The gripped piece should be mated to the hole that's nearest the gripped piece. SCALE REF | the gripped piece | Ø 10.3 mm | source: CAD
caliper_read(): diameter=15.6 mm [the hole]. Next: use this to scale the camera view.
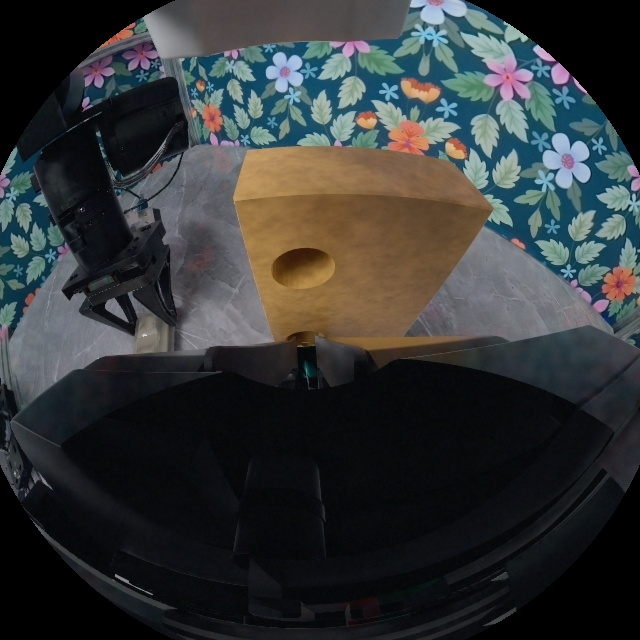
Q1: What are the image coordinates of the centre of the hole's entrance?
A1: (305, 339)
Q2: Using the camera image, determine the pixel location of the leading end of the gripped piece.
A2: (305, 342)
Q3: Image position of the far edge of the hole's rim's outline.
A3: (305, 346)
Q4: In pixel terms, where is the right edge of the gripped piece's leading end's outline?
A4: (318, 341)
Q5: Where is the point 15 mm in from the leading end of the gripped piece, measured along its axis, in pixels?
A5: (308, 379)
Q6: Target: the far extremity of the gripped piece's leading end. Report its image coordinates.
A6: (305, 341)
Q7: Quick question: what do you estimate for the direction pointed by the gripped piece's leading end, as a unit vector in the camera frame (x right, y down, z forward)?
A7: [-0.07, -1.00, 0.02]
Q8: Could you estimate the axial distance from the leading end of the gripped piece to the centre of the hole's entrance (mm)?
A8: 1.5 mm
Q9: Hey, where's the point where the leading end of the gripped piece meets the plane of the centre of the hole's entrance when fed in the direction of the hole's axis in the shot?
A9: (305, 338)
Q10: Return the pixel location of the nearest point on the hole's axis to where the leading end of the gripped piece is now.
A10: (305, 343)
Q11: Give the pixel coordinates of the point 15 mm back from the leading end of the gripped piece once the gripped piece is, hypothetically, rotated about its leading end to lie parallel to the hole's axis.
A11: (309, 379)
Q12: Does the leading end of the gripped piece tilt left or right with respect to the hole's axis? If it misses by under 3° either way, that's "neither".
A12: neither
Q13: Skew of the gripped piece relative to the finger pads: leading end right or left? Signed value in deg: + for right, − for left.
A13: 0
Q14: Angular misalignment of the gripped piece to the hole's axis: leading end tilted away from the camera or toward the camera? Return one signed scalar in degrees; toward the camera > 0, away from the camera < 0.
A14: 27
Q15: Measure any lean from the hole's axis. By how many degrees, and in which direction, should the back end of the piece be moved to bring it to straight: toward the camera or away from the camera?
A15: 27°, toward the camera
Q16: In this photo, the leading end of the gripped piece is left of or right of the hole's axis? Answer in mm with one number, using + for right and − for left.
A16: 0.2
